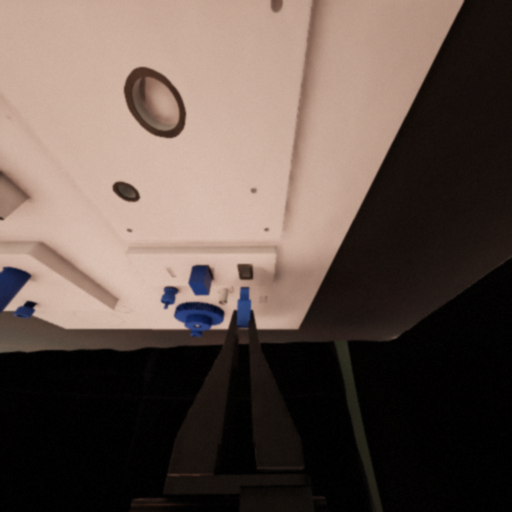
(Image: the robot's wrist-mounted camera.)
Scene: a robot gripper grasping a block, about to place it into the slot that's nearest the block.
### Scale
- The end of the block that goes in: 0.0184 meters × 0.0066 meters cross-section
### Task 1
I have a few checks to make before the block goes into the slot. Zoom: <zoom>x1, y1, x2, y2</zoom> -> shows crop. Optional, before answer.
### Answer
<zoom>170, 220, 290, 340</zoom>
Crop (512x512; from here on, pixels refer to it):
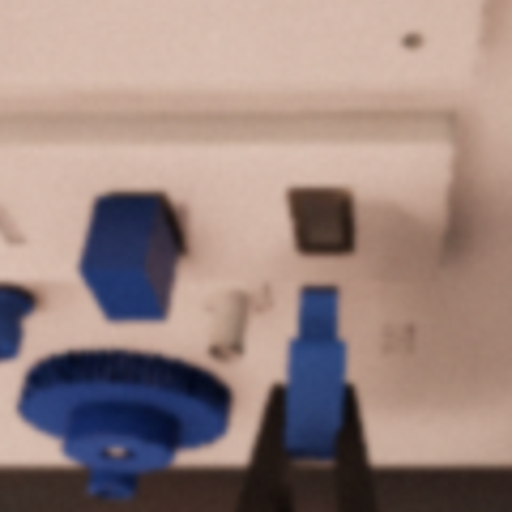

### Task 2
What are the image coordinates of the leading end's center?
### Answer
(317, 303)

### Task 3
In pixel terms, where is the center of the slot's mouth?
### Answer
(322, 223)

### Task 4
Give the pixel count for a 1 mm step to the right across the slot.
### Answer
5.0

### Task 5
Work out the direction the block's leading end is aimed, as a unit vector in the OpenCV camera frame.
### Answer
[0.01, -0.87, 0.49]

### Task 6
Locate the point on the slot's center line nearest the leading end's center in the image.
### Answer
(318, 318)

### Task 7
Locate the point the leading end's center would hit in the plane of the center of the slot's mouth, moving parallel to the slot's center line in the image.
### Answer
(322, 206)

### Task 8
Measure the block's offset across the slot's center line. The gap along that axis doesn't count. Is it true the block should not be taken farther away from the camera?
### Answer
No

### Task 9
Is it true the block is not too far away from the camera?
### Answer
Yes

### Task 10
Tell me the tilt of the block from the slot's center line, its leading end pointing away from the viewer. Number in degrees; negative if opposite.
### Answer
-8
